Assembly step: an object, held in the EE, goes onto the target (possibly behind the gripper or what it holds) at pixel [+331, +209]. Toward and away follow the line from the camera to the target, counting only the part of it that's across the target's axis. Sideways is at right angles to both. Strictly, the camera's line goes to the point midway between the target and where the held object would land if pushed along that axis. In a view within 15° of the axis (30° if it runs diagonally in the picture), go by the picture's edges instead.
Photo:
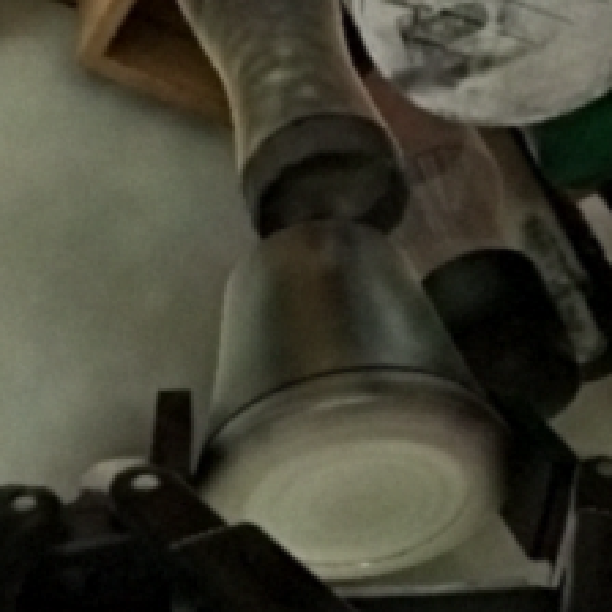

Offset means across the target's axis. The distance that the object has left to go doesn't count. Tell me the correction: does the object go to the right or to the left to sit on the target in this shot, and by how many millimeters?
To the right, 9 millimeters
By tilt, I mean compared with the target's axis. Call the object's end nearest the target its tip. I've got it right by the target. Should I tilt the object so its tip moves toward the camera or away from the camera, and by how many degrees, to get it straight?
Tip toward the camera, 9.6°
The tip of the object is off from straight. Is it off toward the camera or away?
away
